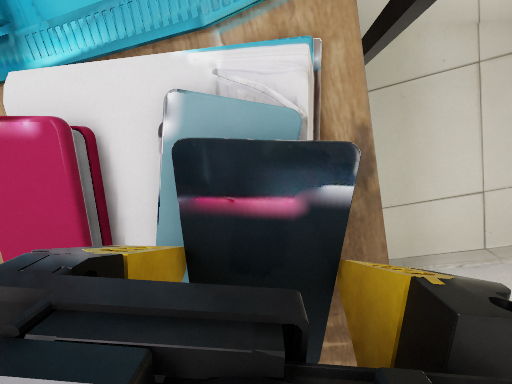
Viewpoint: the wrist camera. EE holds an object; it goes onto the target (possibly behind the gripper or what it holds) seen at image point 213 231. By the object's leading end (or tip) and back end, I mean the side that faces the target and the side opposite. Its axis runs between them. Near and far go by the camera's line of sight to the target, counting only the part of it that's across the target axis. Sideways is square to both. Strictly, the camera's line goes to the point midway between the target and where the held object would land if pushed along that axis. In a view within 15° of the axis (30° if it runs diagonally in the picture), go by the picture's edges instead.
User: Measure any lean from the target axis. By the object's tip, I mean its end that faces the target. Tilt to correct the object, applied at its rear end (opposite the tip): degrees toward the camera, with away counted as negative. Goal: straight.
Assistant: 6°

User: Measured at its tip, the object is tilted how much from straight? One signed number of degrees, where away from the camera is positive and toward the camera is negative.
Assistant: -6°

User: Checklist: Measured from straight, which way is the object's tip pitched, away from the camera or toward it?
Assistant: The tip is pitched 6° toward the camera.

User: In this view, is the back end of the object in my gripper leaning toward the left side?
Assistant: No

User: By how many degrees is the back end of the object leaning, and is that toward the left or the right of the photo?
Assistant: 9°, toward the right.

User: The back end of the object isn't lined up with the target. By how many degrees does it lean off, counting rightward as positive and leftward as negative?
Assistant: +9°

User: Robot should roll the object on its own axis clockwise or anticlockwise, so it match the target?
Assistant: clockwise

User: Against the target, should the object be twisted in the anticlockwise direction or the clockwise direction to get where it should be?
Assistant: clockwise

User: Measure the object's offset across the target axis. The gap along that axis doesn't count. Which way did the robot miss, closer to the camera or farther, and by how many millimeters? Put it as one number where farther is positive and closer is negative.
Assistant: +2 mm

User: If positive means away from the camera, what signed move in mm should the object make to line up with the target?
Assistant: -2 mm

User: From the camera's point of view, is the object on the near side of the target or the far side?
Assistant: The far side.

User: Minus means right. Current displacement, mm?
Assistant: -36 mm
